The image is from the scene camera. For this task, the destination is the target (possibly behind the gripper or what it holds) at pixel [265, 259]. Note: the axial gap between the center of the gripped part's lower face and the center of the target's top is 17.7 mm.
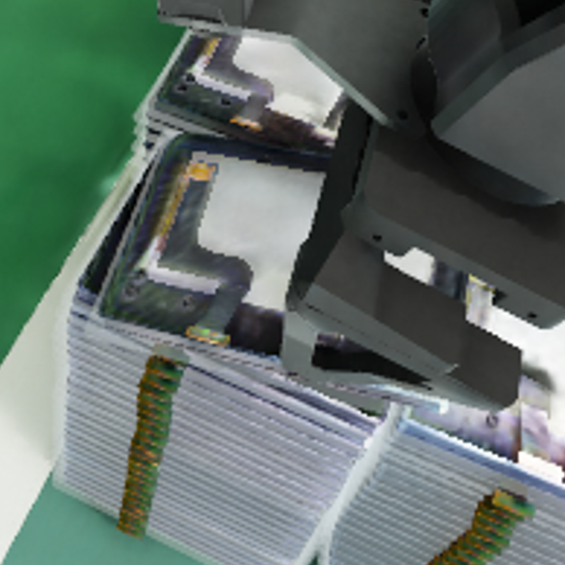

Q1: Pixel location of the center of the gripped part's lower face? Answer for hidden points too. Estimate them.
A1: (293, 260)
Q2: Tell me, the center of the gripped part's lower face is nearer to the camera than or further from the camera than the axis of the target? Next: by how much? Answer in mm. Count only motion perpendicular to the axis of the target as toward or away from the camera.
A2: Nearer, 9.6 mm
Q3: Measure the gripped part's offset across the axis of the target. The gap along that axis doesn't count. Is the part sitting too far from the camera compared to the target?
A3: No
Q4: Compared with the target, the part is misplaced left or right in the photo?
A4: Right
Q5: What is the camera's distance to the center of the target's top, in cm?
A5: 40.8 cm
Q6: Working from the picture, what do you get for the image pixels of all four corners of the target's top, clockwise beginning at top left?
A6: (171, 126), (449, 233), (384, 427), (73, 286)
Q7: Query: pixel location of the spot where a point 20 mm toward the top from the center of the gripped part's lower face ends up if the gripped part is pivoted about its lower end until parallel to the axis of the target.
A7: (302, 229)
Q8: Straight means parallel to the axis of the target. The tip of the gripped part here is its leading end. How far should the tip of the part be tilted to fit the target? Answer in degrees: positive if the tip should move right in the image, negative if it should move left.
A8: -10°
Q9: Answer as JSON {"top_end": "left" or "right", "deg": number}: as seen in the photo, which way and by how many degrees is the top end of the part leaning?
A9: {"top_end": "left", "deg": 10}
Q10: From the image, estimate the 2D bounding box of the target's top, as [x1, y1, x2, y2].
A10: [73, 126, 449, 427]
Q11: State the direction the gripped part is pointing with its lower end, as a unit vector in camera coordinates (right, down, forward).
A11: [0.16, 0.67, 0.72]
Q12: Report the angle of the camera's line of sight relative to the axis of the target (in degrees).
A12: 35°
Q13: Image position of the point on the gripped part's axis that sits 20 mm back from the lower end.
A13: (291, 229)
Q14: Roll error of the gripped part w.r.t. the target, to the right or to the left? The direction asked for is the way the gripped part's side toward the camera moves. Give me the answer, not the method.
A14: Right
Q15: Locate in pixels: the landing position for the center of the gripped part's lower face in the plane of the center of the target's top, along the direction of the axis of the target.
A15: (285, 286)
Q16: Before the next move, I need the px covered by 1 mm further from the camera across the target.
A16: 2.1
